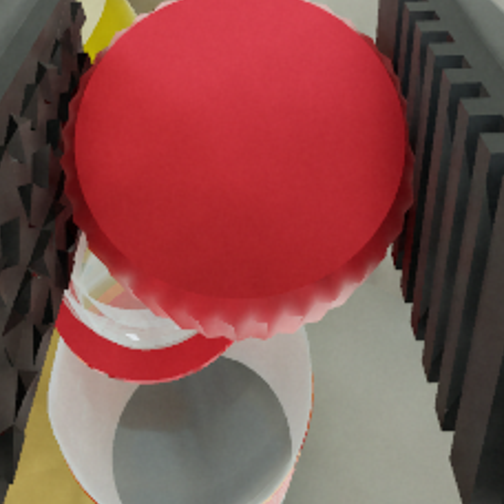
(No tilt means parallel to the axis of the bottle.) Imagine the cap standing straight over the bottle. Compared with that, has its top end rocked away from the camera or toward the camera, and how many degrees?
Toward the camera, 11 degrees.

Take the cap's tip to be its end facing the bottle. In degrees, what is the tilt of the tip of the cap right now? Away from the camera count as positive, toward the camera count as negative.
+11°

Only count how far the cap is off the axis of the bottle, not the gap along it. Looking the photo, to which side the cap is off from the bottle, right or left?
Right

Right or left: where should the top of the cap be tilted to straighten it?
right

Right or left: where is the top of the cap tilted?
left

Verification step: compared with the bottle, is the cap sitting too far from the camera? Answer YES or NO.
NO

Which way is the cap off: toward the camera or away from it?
Toward the camera, 8.4 mm.
